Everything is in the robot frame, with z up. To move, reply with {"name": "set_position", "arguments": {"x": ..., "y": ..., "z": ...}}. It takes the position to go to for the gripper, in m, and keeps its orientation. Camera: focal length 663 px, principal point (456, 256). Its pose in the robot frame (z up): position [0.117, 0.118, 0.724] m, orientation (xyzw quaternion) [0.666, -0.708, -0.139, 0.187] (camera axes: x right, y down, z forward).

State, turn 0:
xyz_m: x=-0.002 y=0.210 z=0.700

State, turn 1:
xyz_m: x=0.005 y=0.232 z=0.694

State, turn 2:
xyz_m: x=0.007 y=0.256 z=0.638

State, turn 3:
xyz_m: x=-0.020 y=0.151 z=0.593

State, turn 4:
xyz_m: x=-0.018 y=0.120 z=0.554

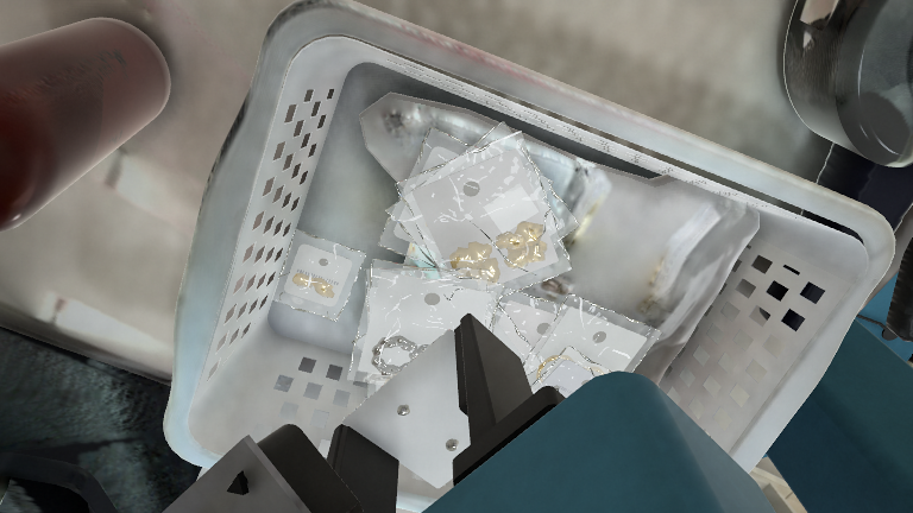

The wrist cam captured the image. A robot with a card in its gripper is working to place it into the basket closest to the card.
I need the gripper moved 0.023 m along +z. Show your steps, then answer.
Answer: Now at x=-0.018 y=0.120 z=0.554
Move by x=0.000 y=0.000 z=0.023
x: -0.018 + 0.000 = -0.018
y: 0.120 + 0.000 = 0.120
z: 0.554 + 0.023 = 0.577
=> {"name": "set_position", "arguments": {"x": -0.018, "y": 0.120, "z": 0.577}}
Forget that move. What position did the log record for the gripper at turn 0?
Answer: x=-0.002 y=0.210 z=0.700
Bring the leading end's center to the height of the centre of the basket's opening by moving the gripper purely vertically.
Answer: {"name": "set_position", "arguments": {"x": -0.018, "y": 0.120, "z": 0.506}}
